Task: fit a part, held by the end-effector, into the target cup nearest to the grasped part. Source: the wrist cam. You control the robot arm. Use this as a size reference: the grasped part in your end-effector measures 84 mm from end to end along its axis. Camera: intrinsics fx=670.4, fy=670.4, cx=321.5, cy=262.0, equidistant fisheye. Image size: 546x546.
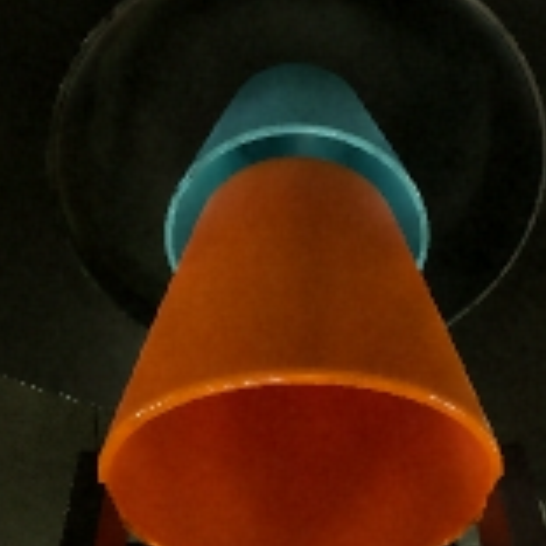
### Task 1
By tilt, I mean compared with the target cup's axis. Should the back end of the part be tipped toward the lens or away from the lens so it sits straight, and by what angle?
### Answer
Toward the lens, 3°

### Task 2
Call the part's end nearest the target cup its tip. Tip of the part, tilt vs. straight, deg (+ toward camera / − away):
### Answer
3°

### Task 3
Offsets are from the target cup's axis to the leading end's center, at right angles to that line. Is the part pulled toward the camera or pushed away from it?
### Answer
pulled
